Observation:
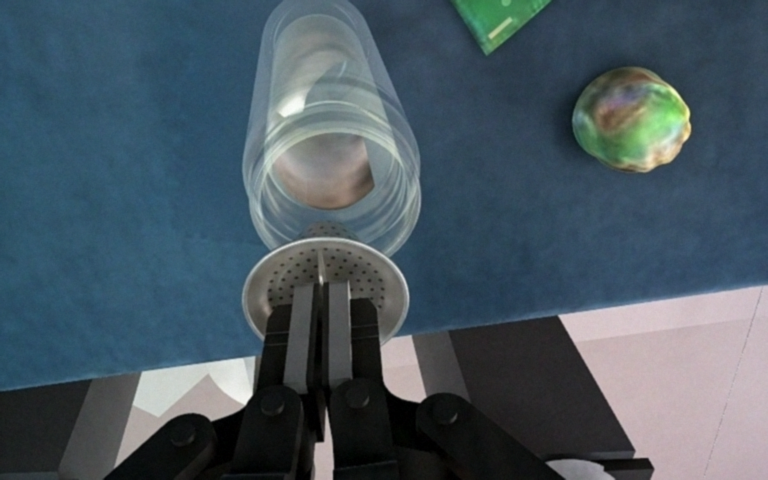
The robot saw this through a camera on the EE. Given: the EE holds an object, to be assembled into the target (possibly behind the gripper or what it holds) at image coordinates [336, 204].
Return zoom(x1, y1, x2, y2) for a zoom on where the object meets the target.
zoom(200, 80, 480, 360)
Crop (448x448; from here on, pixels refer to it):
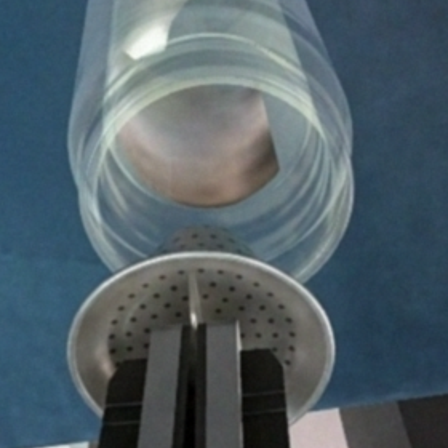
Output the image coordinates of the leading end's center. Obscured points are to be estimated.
[204, 267]
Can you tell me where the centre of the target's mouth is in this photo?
[218, 199]
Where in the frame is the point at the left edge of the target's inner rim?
[96, 212]
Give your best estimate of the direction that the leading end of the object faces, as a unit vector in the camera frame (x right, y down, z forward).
[-0.06, -0.59, 0.81]
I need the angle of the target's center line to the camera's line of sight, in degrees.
27°
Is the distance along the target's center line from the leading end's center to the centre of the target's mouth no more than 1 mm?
no
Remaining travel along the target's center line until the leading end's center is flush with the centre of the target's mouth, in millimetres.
11.7 mm
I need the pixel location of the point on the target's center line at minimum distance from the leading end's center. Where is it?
[222, 227]
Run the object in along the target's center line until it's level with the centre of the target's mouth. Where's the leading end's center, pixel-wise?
[201, 237]
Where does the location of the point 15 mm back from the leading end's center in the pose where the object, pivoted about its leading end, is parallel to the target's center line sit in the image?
[207, 309]
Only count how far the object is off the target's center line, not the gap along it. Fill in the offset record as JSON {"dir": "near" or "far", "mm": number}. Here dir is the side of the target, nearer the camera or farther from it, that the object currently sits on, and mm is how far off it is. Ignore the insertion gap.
{"dir": "far", "mm": 8.3}
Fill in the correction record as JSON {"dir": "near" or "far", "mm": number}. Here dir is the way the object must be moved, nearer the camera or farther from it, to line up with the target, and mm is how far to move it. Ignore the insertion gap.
{"dir": "near", "mm": 8.3}
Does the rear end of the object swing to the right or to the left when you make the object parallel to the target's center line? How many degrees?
right, 4°
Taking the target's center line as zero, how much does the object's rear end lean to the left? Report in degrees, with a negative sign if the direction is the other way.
4
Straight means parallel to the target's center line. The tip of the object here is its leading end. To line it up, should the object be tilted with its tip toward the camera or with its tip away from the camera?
Tilt it 5° with its tip away from the camera.
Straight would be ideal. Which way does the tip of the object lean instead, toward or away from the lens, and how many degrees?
Toward the lens, 5°
